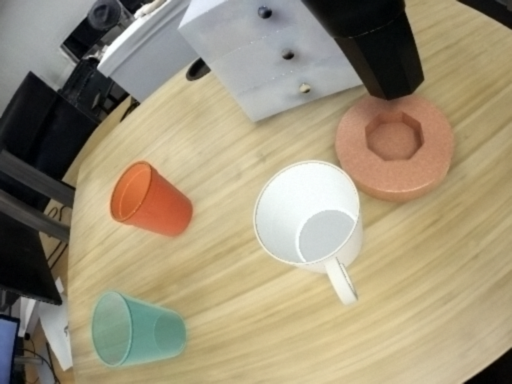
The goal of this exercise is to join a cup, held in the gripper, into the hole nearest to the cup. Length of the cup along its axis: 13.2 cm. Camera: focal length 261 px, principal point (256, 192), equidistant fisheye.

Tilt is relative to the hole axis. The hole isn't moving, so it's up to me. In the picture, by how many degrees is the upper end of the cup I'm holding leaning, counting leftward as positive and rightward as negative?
13°

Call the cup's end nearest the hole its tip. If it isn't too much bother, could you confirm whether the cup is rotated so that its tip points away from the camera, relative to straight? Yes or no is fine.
No

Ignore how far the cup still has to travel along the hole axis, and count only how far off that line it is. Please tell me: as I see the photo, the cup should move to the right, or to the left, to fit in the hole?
To the left

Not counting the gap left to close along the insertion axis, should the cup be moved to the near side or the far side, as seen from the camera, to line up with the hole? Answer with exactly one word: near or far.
near

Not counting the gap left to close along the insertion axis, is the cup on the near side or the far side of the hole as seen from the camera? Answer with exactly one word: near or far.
far
